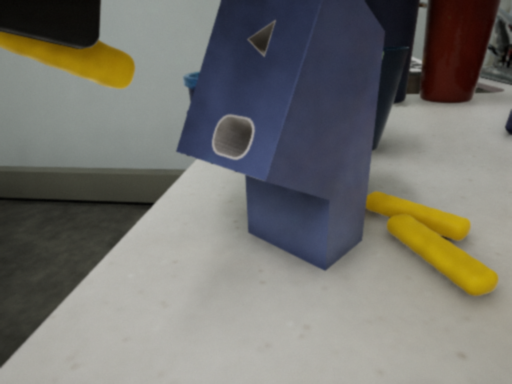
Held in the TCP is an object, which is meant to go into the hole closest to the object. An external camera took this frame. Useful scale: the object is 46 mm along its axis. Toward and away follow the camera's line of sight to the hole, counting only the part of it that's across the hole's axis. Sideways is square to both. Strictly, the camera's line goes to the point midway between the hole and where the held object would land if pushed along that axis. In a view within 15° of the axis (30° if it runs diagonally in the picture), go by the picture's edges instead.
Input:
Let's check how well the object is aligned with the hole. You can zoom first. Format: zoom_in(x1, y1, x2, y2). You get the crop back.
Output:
zoom_in(0, 0, 280, 280)
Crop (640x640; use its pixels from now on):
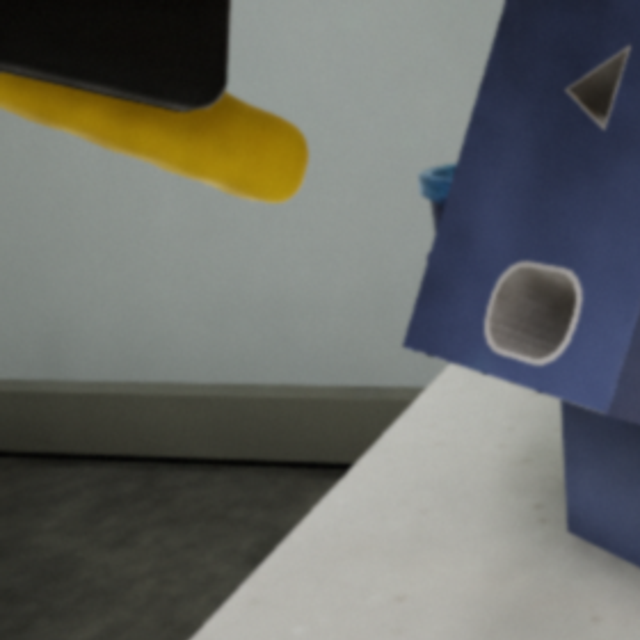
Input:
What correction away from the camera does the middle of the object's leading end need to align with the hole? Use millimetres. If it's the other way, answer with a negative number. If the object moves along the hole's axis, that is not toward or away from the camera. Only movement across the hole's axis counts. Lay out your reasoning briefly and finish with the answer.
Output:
Leading end at (292, 172), hole at (530, 312)
Gap along the axis ≈ 34.8 mm
Pushed straight in, it lands at (500, 265)
Its miss has a component of 45.3 px away from the camera
Scale that way ≈ 4.4 px/mm
Offset = 45.3 / 4.4 = 10.3 mm
Answer: -10.3
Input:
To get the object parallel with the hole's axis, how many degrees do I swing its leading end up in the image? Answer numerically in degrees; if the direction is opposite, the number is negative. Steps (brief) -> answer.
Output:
Leading end at (292, 172)
10 mm back along its center line: (207, 137)
If it were straight, that would be at (208, 134)
The difference has a component of 3.1 px down in the image
At about 9.23 px/mm, that's 3.1 / 9.23 = 0.3 mm
Its back end leans asin(0.3 / 10) = 2° that way, so its leading end points up in the image
Answer: -2
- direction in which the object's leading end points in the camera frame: [0.64, 0.12, 0.76]
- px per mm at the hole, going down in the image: 6.9
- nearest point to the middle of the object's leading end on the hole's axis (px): (317, 226)
